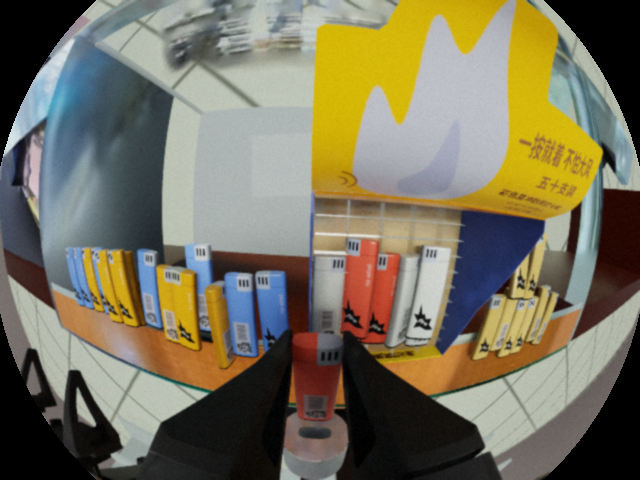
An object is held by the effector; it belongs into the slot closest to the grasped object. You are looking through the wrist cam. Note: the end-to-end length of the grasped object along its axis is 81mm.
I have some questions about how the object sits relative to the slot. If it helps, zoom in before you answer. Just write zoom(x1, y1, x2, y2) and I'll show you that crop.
zoom(220, 300, 390, 470)
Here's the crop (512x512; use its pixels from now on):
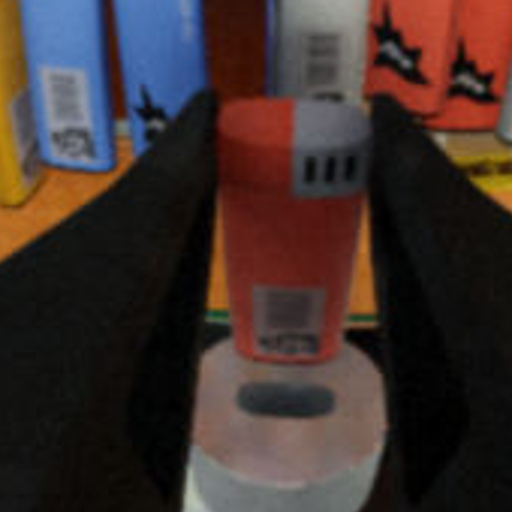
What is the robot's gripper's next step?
Tilt the object's rear end 11° away from the viewer, pivoting on its leading end. Move the object 1.0 mm away from the viewer. Then push it straight in.
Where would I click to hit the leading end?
(287, 344)
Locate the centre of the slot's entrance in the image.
(285, 400)
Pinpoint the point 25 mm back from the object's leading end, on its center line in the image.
(288, 296)
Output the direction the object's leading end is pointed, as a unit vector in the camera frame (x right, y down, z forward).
[-0.03, 0.94, 0.35]
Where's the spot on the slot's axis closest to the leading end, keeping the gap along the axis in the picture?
(288, 341)
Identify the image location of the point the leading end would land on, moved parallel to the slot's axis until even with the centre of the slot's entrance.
(285, 402)
